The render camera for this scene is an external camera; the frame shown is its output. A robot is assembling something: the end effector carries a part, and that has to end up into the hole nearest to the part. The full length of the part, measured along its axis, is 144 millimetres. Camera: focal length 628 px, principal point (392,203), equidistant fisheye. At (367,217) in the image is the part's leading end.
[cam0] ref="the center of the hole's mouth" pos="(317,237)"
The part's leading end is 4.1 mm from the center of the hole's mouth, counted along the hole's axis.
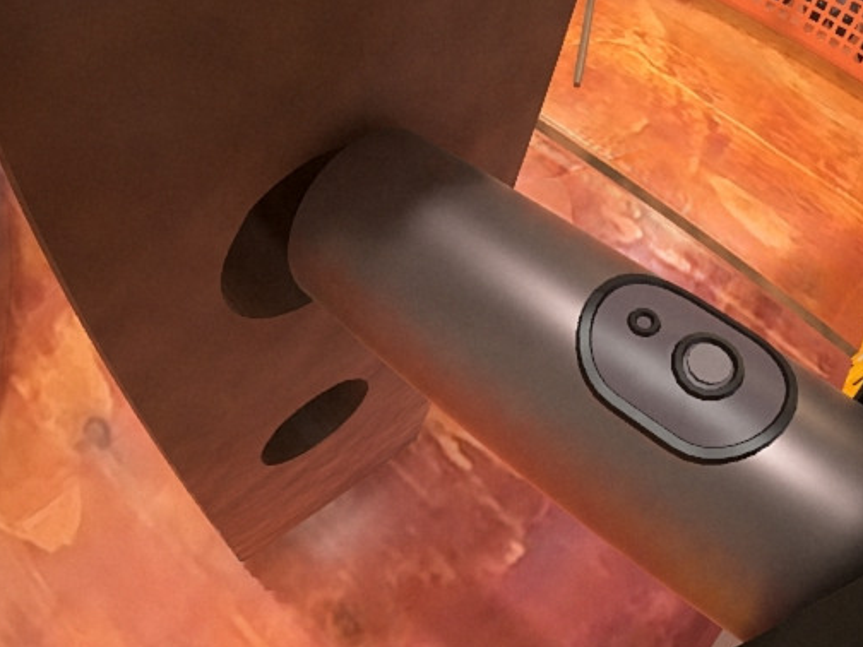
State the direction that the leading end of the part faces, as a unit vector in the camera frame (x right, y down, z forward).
[-0.68, -0.46, 0.57]
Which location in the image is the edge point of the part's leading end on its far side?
(401,255)
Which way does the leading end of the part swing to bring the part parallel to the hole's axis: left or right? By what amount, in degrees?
Right, 7°
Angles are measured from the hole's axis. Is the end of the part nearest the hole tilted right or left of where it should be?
left
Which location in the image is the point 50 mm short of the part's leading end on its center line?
(750,487)
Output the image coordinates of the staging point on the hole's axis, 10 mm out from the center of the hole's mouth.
(368,292)
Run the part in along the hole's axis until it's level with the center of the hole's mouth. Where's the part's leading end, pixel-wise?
(345,195)
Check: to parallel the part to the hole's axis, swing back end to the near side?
No
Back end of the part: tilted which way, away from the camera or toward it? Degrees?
Toward the camera, 9°
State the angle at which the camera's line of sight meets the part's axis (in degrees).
54°
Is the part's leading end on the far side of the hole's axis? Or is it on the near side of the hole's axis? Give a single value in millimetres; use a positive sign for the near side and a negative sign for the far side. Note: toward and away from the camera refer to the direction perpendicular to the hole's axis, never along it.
2.7
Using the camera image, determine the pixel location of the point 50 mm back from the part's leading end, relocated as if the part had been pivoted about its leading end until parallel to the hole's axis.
(692,538)
